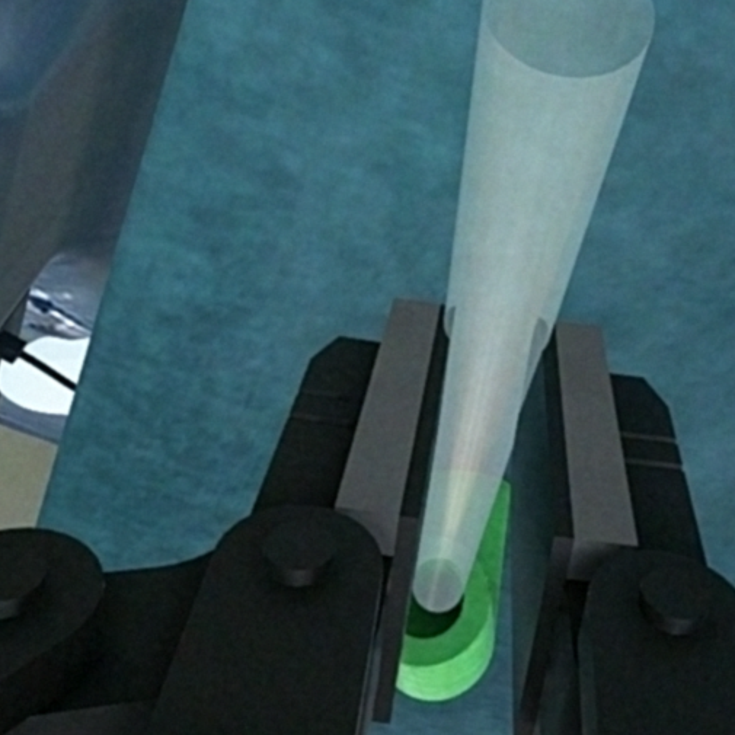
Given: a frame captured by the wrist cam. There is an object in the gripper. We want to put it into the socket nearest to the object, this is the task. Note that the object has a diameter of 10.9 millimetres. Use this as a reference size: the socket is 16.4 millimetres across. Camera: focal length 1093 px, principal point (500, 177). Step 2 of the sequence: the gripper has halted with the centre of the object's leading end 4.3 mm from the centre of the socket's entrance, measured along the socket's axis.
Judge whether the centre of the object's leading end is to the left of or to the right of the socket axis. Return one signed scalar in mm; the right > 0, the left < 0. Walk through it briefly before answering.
Leading end at (438, 584), socket at (425, 598)
Gap along the axis ≈ 4.3 mm
Pushed straight in, it lands at (439, 590)
Its miss has a component of 15.7 px to the right
Scale that way ≈ 4.73 px/mm
Offset = 15.7 / 4.73 = 3.3 mm
Final answer: 3.3

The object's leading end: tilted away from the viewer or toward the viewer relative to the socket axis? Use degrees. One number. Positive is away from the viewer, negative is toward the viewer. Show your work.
Leading end at (438, 584)
50 mm back along its center line: (451, 528)
If it were straight, that would be at (419, 497)
The difference has a component of 37.6 px toward the viewer
At about 5.6 px/mm, that's 37.6 / 5.6 = 6.7 mm
Its back end leans asin(6.7 / 50) = 8° that way, so its leading end points away from the viewer
Final answer: 8

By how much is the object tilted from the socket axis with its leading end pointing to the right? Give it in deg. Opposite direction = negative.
-5

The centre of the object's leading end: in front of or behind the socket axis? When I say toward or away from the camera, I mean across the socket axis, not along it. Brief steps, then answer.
Leading end at (438, 584), socket at (425, 598)
Gap along the axis ≈ 4.3 mm
Pushed straight in, it lands at (439, 590)
Its miss has a component of 3.2 px away from the viewer
Scale that way ≈ 4.74 px/mm
Offset = 3.2 / 4.74 = 0.7 mm
Final answer: behind
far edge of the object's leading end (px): (432, 558)
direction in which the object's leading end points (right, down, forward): [-0.09, 0.51, 0.85]
